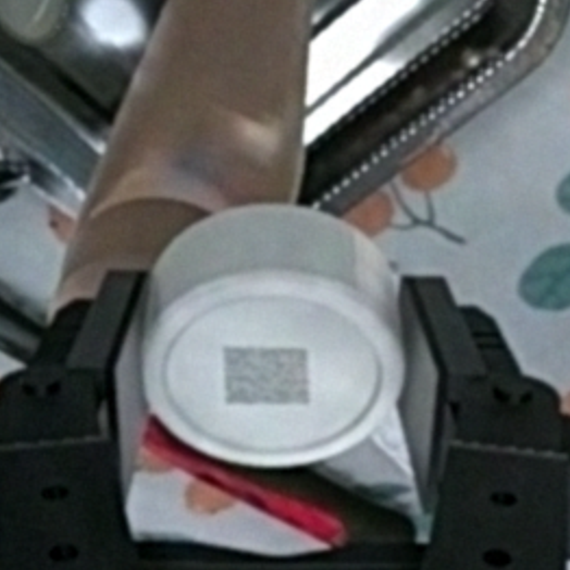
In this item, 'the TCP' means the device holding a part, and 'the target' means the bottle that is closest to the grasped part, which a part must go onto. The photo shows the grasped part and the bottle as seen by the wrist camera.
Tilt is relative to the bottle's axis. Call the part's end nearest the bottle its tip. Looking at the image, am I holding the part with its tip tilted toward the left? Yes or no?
Yes
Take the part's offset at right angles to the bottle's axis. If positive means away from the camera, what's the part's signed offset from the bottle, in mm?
-15.0 mm
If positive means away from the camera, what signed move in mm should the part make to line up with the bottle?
+15.0 mm
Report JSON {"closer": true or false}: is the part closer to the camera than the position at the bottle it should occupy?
{"closer": true}
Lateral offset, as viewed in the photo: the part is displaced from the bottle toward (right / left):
Right
